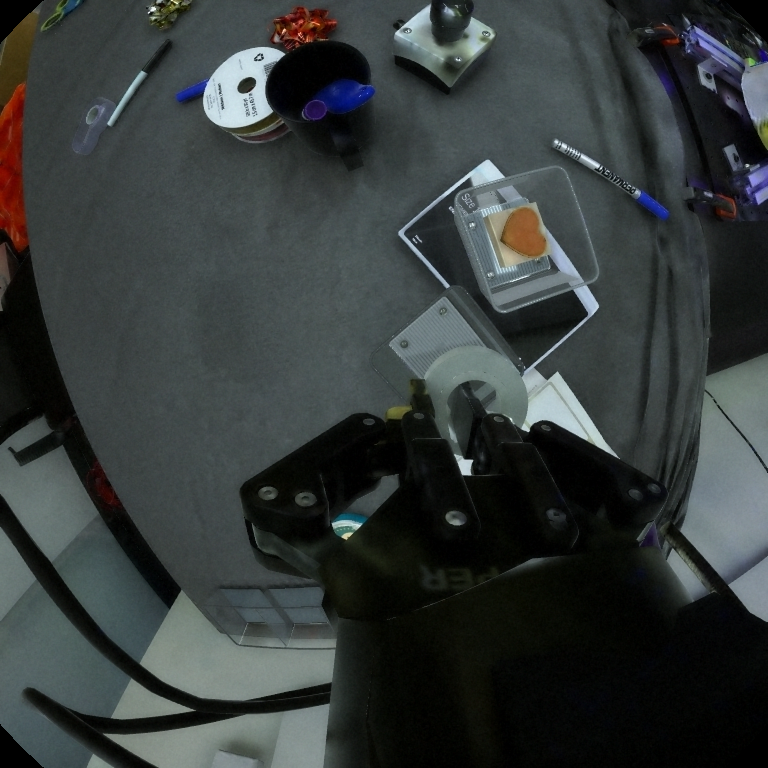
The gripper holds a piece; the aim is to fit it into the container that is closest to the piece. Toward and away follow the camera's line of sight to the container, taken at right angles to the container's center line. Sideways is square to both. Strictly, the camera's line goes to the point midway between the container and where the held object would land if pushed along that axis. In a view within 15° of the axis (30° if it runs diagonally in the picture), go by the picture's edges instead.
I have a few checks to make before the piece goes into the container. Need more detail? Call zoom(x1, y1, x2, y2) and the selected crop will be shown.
zoom(330, 150, 650, 470)
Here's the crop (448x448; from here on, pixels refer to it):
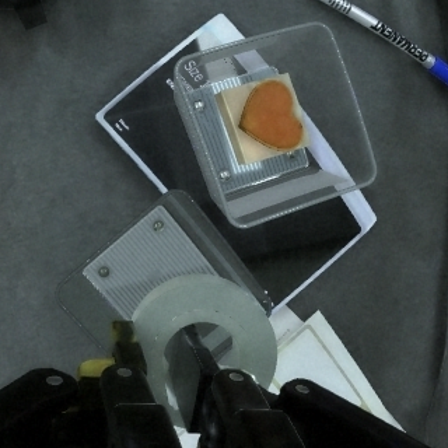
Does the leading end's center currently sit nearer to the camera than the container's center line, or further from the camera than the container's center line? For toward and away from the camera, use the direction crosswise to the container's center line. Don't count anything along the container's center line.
nearer
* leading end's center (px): (197, 343)
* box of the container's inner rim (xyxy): [52, 186, 274, 405]
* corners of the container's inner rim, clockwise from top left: (52, 294), (178, 186), (274, 310), (154, 405)
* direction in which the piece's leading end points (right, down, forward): [0.15, -0.27, 0.95]
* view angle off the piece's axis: 18°
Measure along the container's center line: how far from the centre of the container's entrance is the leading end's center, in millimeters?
Can't tell exactly from this far: roughly 79 to 109 mm. A closer look would help.
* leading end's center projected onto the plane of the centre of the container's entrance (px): (163, 281)
